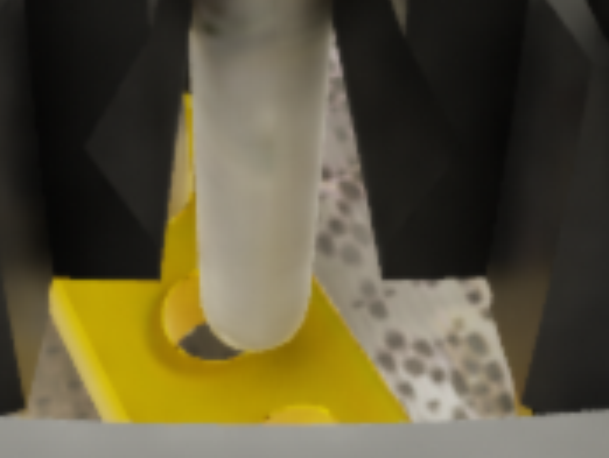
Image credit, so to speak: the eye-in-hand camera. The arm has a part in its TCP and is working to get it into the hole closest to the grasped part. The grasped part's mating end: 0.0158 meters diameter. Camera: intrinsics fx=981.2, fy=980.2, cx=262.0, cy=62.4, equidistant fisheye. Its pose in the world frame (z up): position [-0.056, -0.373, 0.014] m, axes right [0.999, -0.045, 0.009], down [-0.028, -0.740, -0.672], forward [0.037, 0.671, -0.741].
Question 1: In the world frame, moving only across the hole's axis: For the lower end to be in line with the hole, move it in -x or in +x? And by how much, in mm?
-x, 5.8 mm

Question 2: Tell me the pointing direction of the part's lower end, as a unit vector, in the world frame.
[-0.02, -0.22, -0.98]

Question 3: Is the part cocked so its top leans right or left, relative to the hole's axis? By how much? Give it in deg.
Right, 1.2°

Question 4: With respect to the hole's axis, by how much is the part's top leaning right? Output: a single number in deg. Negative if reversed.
+1.2

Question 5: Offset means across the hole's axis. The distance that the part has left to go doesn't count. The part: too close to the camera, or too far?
Too close

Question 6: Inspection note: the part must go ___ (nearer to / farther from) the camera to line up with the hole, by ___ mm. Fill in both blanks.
Farther from, 4.3 mm

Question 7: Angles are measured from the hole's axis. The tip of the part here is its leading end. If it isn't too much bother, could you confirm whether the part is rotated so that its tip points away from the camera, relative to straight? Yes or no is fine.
No

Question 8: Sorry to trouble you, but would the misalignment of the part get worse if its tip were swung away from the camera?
No

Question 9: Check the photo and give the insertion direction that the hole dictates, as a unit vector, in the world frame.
[0.00, 0.00, -1.00]

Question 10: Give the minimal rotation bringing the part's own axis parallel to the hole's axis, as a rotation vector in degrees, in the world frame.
[13, -1, 0]

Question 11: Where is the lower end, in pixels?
(254, 322)

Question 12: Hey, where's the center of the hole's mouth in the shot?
(215, 313)

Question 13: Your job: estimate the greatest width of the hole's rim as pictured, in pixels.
102 px

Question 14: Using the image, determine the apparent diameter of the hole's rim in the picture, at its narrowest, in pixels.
89 px

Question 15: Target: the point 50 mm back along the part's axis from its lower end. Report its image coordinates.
(260, 45)

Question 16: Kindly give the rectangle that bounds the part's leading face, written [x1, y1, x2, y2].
[210, 290, 298, 357]

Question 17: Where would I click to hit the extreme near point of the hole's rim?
(216, 360)

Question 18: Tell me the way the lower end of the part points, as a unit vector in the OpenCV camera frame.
[-0.02, 0.82, 0.58]

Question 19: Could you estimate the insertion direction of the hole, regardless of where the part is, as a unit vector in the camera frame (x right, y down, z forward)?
[-0.01, 0.67, 0.74]

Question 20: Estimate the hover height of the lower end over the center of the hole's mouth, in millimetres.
4.9 mm

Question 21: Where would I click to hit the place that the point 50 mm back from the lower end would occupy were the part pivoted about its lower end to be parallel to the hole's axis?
(255, 111)

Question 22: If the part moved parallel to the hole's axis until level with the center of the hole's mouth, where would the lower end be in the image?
(254, 337)
